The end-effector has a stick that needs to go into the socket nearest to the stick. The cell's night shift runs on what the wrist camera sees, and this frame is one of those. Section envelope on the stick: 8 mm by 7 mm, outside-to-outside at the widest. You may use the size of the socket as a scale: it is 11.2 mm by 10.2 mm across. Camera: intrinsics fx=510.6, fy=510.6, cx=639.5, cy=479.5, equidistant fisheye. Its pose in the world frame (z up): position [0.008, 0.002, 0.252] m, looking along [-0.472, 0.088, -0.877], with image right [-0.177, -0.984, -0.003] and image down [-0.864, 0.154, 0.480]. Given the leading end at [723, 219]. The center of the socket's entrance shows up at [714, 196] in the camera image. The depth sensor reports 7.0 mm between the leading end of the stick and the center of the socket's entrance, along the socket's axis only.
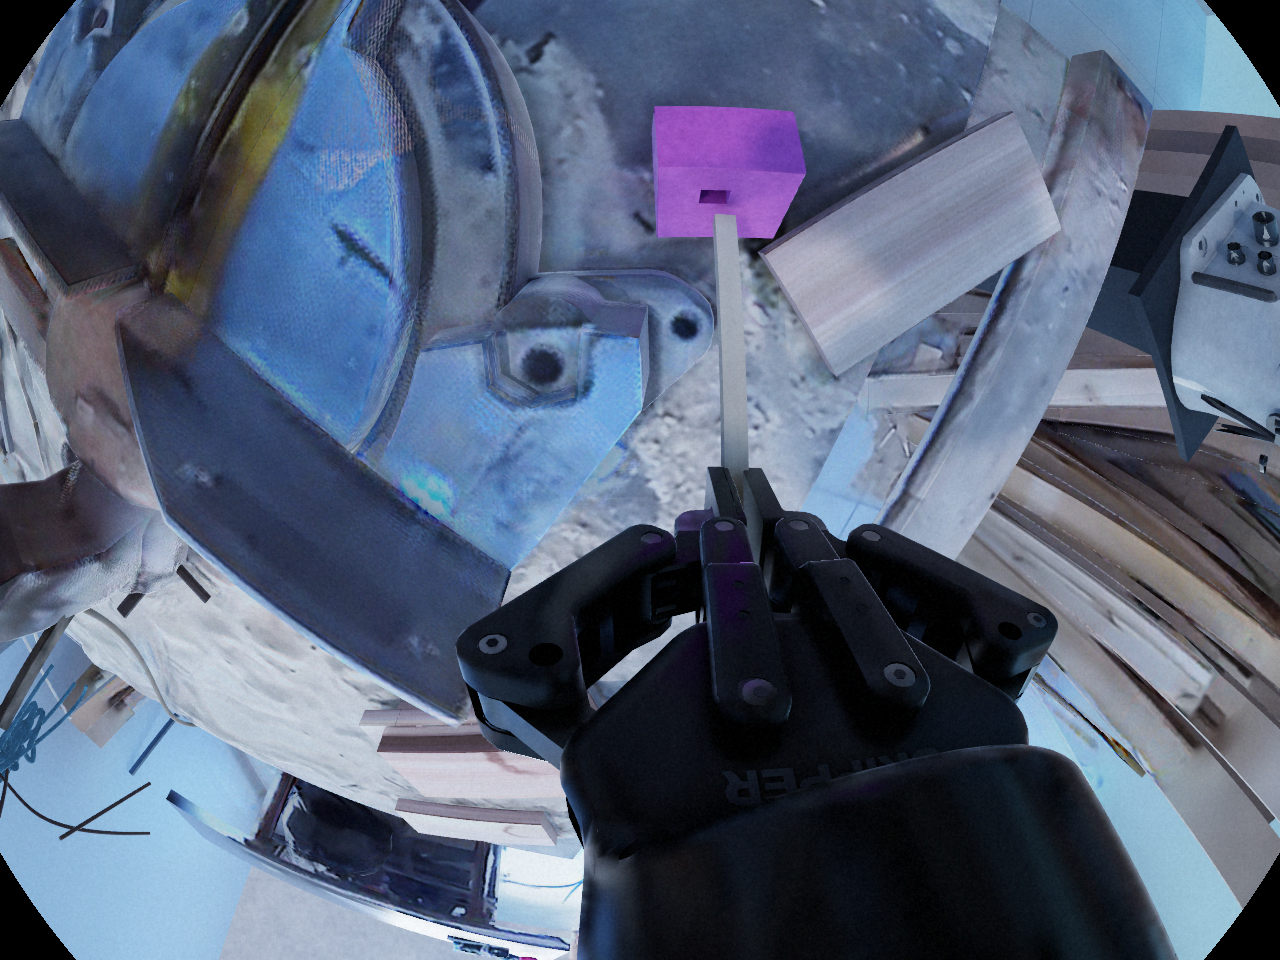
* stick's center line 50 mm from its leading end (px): [730, 335]
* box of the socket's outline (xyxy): [698, 189, 730, 203]
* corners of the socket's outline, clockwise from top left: [700, 189], [730, 190], [727, 203], [698, 203]
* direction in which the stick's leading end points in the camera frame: [0.01, -0.99, 0.11]
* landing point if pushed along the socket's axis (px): [722, 204]
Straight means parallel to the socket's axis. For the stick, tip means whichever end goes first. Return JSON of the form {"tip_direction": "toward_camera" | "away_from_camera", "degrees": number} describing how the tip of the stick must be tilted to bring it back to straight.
{"tip_direction": "toward_camera", "degrees": 7}
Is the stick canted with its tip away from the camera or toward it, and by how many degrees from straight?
Tip away from the camera, 7°
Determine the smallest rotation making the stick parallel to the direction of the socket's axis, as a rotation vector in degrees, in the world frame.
[0, -6, 2]
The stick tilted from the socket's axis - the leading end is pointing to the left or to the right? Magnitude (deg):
right, 1°
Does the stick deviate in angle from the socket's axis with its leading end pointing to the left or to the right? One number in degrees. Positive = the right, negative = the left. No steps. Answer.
1
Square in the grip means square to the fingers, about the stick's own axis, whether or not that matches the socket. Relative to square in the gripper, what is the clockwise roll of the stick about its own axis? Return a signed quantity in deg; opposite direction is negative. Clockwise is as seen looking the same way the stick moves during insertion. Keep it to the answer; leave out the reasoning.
1
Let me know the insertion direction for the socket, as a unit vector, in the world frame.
[0.87, -0.12, -0.48]
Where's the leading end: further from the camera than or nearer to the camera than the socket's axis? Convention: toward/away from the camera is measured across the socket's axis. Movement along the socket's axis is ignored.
further
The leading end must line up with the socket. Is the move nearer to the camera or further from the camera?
nearer
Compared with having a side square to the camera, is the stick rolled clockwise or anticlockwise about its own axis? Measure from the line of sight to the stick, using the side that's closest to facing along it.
clockwise
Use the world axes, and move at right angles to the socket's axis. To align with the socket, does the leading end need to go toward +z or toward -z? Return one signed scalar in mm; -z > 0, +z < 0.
-5
